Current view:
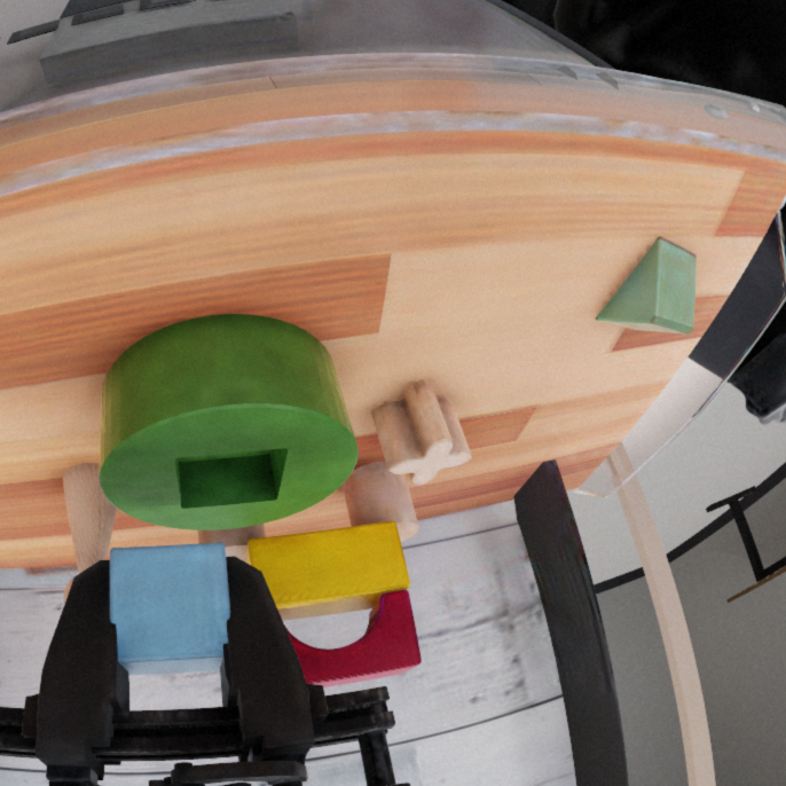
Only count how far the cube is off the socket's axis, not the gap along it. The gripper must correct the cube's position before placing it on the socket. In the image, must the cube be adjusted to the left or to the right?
To the right
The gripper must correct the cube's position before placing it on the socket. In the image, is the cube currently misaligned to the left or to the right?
To the left
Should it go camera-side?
No.
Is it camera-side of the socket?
Yes.
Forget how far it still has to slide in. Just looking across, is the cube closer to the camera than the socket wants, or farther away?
closer
